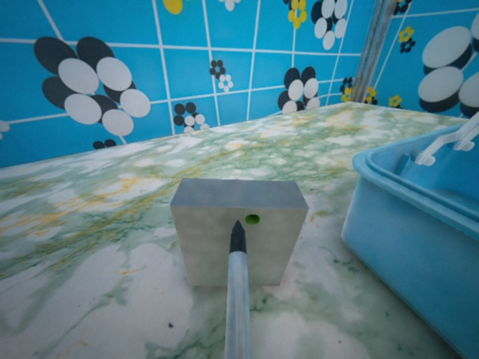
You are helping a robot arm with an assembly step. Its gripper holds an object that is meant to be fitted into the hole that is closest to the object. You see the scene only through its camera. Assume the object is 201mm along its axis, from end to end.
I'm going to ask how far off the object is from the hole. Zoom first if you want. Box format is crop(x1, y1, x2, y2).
crop(180, 180, 290, 290)
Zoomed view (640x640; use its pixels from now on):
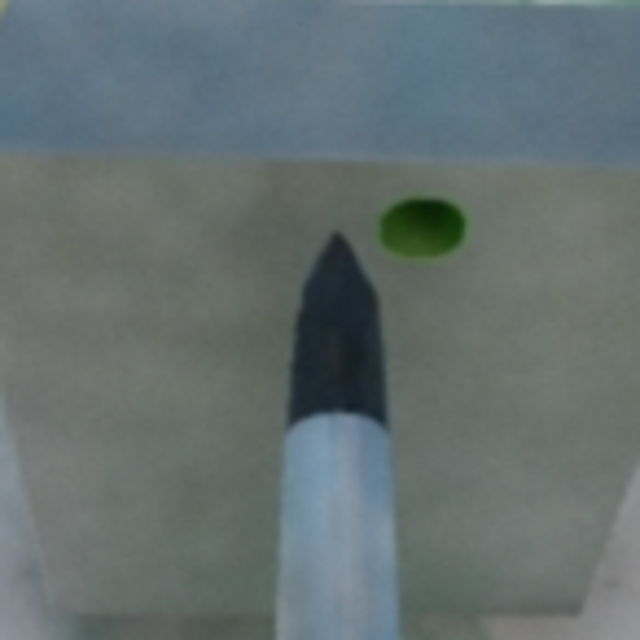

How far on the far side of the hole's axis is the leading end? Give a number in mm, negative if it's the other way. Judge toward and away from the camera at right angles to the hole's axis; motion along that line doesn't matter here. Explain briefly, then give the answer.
Leading end at [336, 236], hole at [422, 229]
Gap along the axis ≈ 6.1 mm
Pushed straight in, it lands at [335, 174]
Its miss has a component of 59.7 px nearer to the camera
Scale that way ≈ 9.29 px/mm
Offset = 59.7 / 9.29 = 6.4 mm
Answer: -6.4

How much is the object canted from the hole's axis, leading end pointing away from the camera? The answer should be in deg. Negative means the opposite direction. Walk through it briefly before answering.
If it were straight, the object would be seen about 48° from end-on
It's seen about 49° from end-on
Its back end leans 49 - 48 = 1° further from the camera, so its leading end points nearer to the camera
Answer: -1

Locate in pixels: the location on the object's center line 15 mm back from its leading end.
[337, 440]

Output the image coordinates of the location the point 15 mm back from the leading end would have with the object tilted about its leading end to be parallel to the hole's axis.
[339, 437]
